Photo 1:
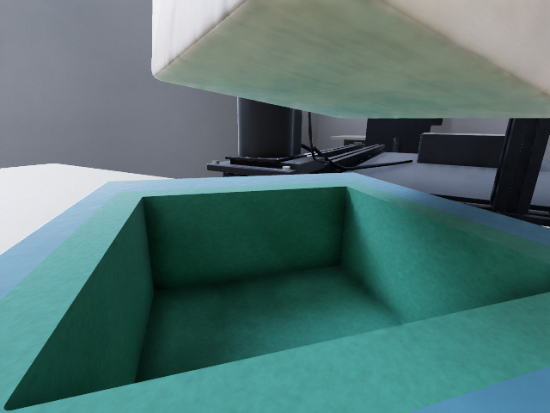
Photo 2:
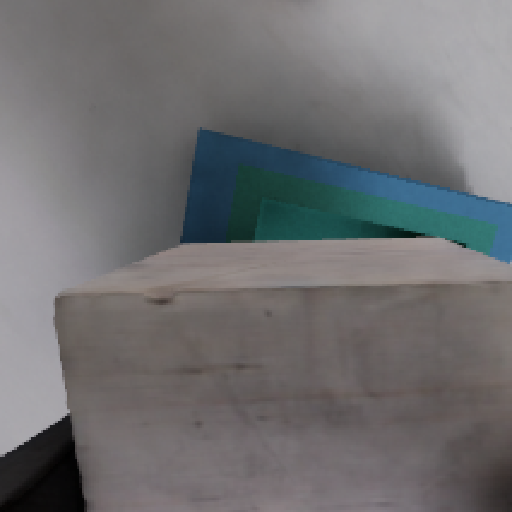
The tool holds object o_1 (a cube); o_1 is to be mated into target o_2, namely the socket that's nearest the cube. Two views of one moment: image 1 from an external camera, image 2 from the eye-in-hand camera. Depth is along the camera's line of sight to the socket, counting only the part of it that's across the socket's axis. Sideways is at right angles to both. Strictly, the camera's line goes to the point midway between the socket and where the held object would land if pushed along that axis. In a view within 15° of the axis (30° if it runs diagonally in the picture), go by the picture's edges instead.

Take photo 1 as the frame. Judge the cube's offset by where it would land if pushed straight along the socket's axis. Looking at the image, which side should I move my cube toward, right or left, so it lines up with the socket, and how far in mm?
Left, 10.4 mm
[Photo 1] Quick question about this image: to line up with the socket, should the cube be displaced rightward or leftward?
It should be displaced leftward.
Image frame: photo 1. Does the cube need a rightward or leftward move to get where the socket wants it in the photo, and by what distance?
Leftward, 10.4 mm
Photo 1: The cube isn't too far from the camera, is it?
Yes, it is.
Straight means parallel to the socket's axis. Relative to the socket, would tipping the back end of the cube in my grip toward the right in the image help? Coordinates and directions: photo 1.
No
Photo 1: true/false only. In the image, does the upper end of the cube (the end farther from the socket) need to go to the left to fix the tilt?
true
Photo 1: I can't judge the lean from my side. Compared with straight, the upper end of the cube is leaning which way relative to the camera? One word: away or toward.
away
